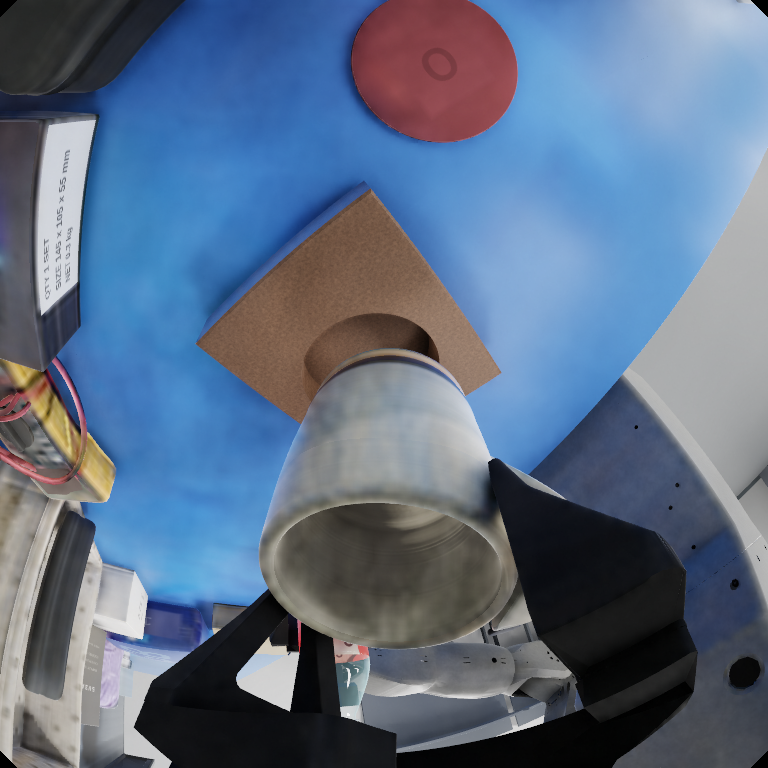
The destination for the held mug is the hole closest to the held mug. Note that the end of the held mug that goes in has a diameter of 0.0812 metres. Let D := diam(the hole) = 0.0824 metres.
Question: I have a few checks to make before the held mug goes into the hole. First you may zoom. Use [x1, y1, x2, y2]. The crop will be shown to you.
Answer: [90, 190, 550, 650]
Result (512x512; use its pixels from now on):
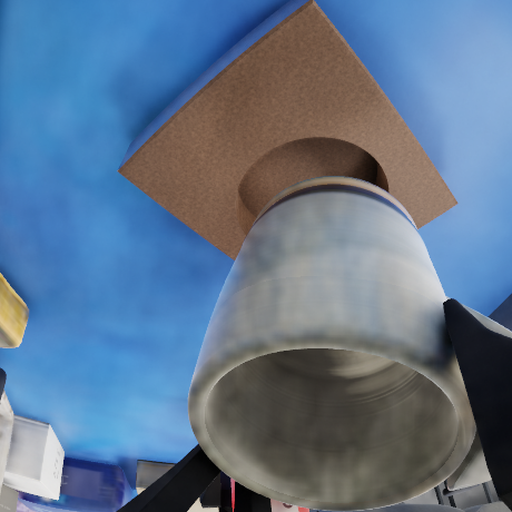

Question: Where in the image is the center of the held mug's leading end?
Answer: (334, 260)

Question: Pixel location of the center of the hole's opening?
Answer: (313, 205)

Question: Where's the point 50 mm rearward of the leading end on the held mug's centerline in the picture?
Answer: (331, 327)

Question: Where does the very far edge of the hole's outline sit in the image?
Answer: (325, 258)

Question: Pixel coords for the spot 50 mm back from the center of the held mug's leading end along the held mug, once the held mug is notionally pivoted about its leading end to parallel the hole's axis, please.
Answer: (356, 353)

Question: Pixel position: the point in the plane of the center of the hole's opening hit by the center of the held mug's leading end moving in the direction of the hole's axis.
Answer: (321, 205)

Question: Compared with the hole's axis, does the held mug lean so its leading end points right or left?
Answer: Right

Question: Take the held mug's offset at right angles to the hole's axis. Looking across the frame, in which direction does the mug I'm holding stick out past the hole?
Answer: To the right.

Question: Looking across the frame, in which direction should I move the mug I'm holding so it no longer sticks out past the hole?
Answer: To the left.

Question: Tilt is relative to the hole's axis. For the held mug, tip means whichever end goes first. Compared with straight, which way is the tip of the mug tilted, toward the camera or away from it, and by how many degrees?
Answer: Away from the camera, 19°

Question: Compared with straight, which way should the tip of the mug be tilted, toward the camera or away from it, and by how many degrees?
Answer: Toward the camera, 19°
